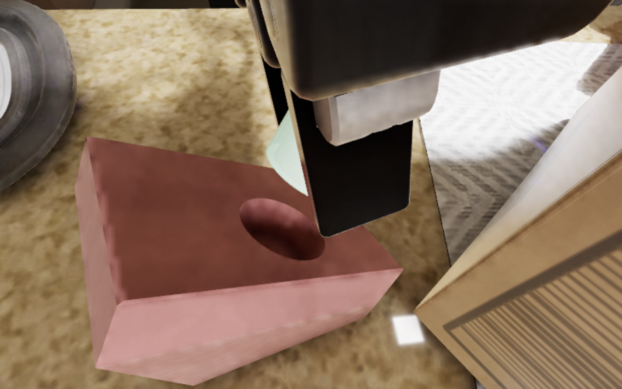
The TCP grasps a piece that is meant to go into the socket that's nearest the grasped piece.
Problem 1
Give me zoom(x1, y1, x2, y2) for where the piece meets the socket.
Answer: zoom(190, 90, 420, 320)
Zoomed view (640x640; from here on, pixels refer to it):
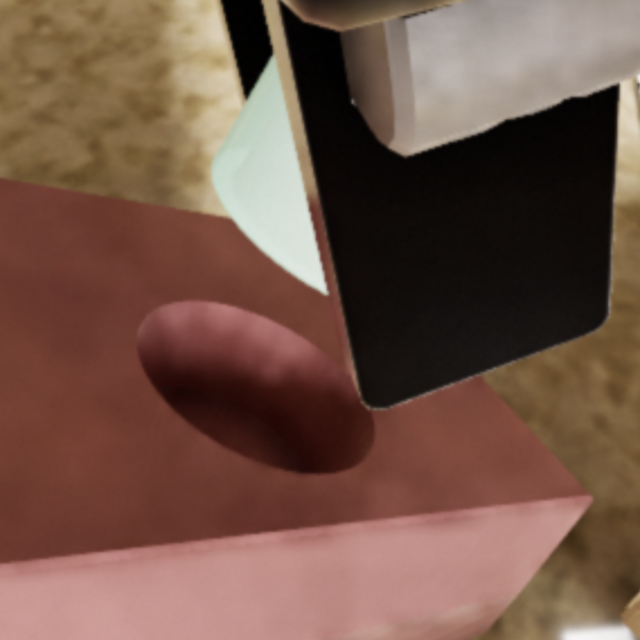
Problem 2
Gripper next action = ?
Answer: Tilt the piece's tail end 5° left and 2° away from the camera, pivoting on its leading end. Move the piece 2 mm right and 1 mm away from the camera. Then guide it straight in.
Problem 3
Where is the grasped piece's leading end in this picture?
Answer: (325, 231)
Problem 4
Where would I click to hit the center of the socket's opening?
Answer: (260, 380)
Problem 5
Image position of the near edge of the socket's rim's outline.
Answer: (224, 446)
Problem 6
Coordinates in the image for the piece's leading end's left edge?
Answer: (215, 157)
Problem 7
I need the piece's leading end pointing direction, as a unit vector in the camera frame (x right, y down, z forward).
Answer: [-0.52, 0.74, 0.42]
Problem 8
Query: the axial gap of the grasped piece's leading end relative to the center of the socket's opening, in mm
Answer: 18
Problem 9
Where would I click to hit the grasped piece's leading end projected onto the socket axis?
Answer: (341, 236)
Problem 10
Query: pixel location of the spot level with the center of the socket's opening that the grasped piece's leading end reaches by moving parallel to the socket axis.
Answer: (245, 377)
